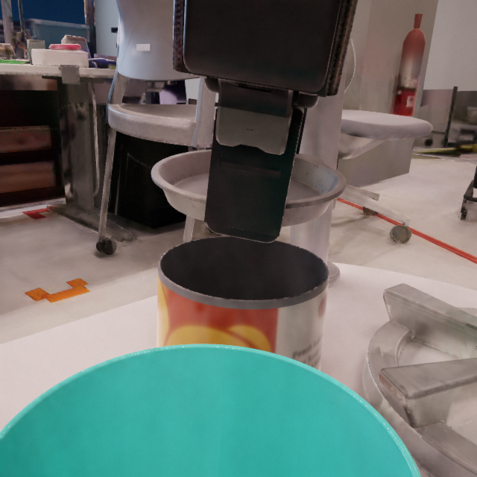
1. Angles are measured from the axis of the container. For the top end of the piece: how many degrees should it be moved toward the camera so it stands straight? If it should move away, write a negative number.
-5°
